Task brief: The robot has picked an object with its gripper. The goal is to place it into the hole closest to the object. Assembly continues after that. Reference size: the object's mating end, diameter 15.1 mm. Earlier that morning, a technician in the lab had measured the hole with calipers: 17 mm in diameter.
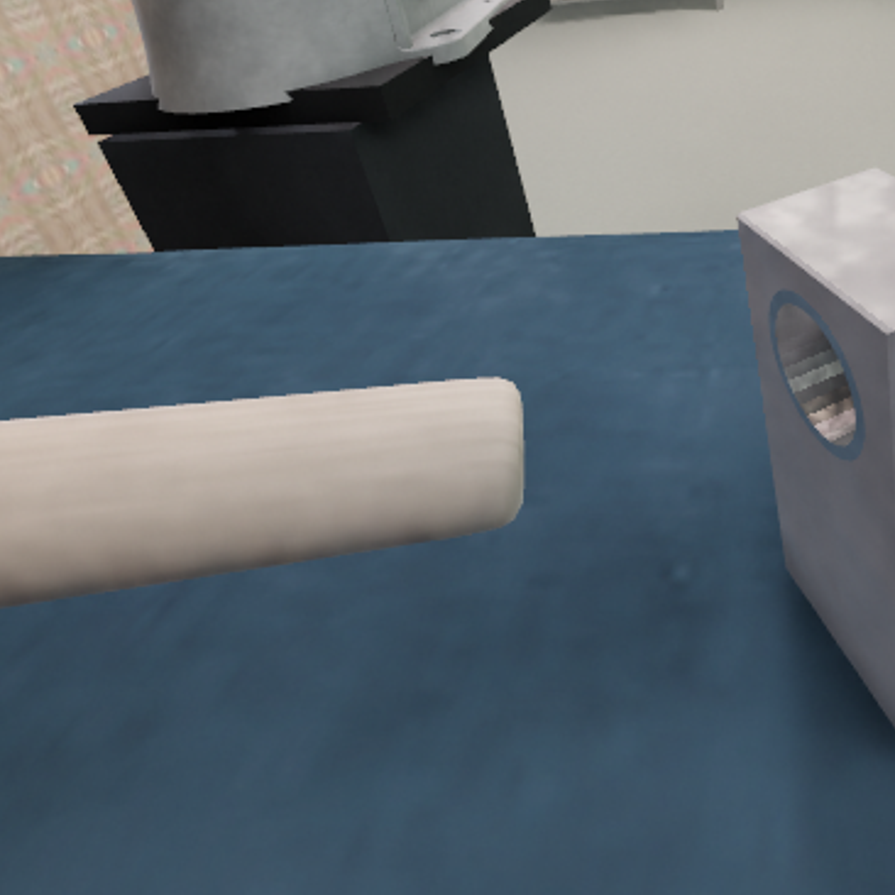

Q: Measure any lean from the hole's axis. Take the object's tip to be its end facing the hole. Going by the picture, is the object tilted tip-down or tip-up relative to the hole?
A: tip-down
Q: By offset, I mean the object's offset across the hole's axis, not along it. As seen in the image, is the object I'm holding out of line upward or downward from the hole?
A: upward
